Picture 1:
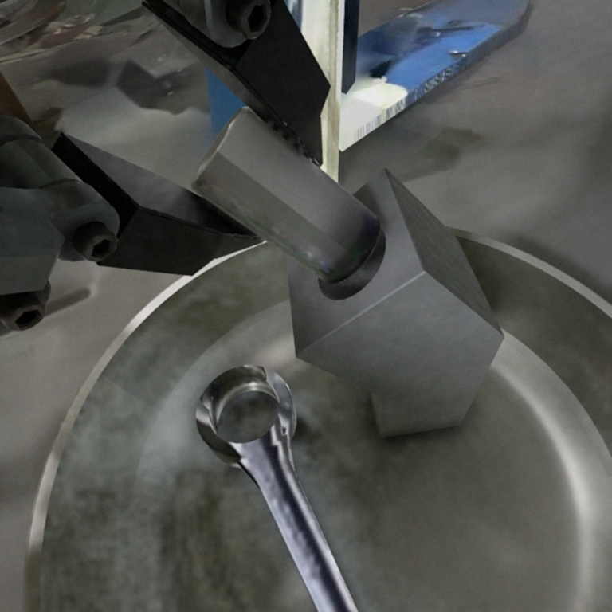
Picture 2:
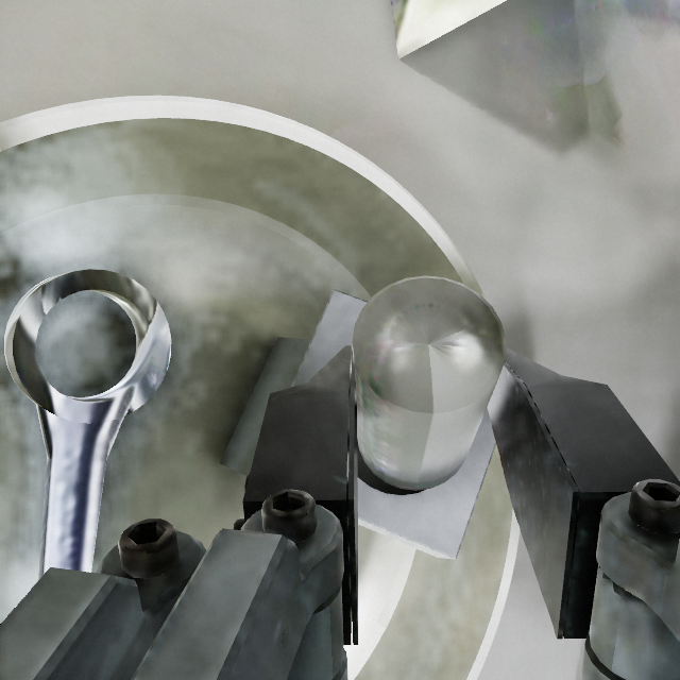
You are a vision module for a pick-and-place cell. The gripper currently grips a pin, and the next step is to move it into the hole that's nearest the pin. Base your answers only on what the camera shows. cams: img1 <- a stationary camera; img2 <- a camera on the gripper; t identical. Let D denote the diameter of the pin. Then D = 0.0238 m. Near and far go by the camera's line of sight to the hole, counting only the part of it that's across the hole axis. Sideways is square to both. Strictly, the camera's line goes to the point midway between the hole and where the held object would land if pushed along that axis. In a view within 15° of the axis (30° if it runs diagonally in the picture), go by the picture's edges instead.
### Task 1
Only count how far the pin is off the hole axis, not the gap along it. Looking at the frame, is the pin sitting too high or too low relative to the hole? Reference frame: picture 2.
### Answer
Too low
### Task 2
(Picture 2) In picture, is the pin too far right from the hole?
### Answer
Yes
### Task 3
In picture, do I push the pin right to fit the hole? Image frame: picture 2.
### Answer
No
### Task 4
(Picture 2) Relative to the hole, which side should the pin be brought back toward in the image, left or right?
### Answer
Left
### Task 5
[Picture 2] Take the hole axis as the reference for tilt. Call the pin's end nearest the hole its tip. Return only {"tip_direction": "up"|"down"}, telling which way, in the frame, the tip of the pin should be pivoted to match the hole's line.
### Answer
{"tip_direction": "up"}
